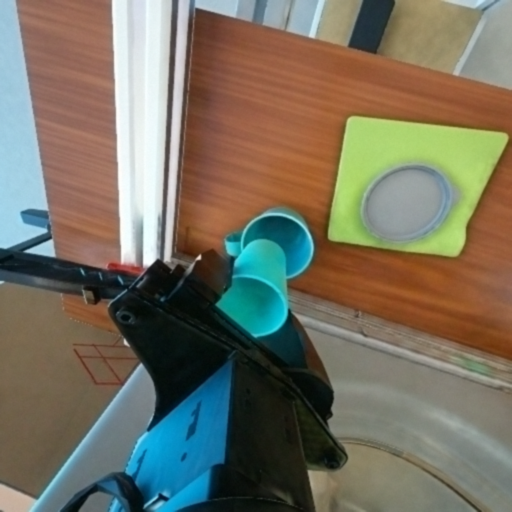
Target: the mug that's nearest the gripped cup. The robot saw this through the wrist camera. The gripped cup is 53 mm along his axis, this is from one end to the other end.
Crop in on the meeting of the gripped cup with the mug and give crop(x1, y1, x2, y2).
crop(160, 150, 350, 340)
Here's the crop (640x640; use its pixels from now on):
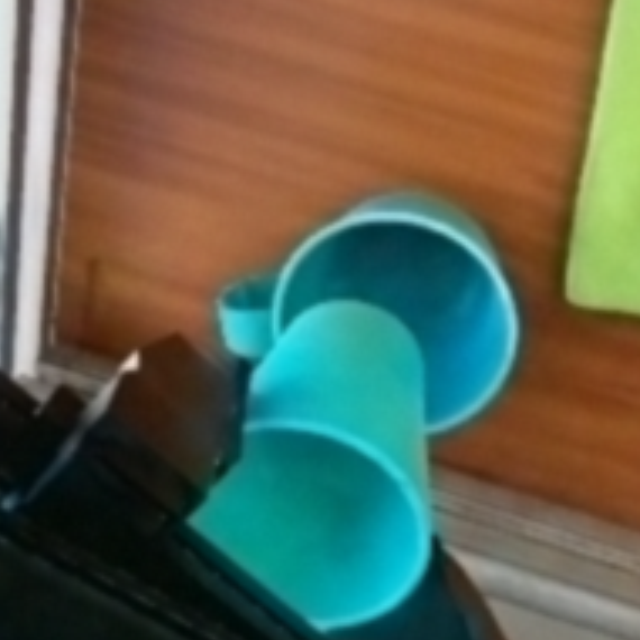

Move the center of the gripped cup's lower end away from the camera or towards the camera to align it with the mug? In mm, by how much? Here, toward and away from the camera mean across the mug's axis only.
away, 3.8 mm

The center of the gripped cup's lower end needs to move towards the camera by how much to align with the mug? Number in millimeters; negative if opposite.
-3.8

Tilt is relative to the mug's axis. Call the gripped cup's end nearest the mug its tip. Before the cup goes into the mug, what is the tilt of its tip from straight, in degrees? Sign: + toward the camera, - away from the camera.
+2.7°

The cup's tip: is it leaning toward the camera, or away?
toward

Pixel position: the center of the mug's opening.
(391, 332)

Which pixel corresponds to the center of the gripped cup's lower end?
(350, 363)

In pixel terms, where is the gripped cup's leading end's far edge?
(331, 419)

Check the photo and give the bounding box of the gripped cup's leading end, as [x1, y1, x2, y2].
[280, 298, 423, 423]

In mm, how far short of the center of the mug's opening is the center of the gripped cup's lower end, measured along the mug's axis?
27.8 mm

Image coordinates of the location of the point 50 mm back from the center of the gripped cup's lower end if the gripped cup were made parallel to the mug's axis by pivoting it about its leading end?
(295, 505)

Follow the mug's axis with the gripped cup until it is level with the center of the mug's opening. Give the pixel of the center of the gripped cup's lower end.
(371, 310)
